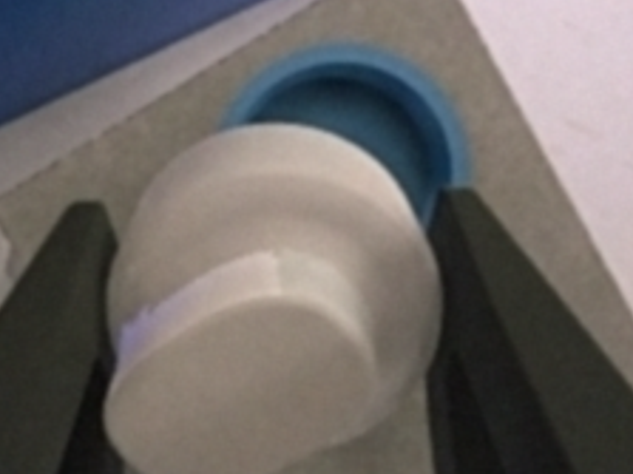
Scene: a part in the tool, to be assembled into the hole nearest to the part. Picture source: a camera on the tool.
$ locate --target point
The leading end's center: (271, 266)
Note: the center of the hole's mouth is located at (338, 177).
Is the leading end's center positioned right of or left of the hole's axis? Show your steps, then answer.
Leading end at (271, 266), hole at (338, 177)
Gap along the axis ≈ 32.9 mm
Pushed straight in, it lands at (269, 246)
Its miss has a component of 68.2 px left
Scale that way ≈ 6.25 px/mm
Offset = 68.2 / 6.25 = 10.9 mm
Answer: left
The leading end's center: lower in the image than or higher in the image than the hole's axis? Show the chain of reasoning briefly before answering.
Leading end at (271, 266), hole at (338, 177)
Gap along the axis ≈ 32.9 mm
Pushed straight in, it lands at (269, 246)
Its miss has a component of 69.3 px down in the image
Scale that way ≈ 6.25 px/mm
Offset = 69.3 / 6.25 = 11.1 mm
Answer: lower
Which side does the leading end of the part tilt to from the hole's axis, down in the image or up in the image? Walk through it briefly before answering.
Leading end at (271, 266)
20 mm back along its center line: (273, 363)
If it were straight, that would be at (273, 288)
The difference has a component of 77.2 px down in the image
At about 11.03 px/mm, that's 77.2 / 11.03 = 7.0 mm
Its rear end leans asin(7.0 / 20) = 20° that way, so its leading end points up in the image
Answer: up
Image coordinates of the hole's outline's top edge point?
(340, 61)
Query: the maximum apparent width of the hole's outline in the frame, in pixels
228 px
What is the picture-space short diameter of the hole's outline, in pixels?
223 px
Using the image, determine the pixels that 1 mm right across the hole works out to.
6.3
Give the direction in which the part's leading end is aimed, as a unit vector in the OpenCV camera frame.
[0.05, -0.45, 0.89]
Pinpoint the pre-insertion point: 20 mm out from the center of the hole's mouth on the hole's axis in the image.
(354, 172)
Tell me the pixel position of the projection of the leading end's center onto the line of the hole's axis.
(368, 169)
